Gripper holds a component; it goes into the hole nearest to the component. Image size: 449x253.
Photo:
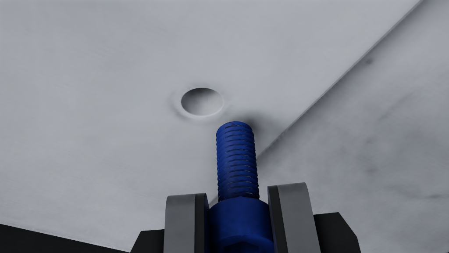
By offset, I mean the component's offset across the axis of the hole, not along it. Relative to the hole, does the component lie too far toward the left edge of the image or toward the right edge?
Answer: It lies too far toward the right edge.
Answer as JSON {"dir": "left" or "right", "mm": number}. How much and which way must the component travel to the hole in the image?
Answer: {"dir": "left", "mm": 7}
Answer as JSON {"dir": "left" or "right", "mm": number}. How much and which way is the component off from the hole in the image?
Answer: {"dir": "right", "mm": 7}
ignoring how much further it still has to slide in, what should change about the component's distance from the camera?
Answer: make it closer
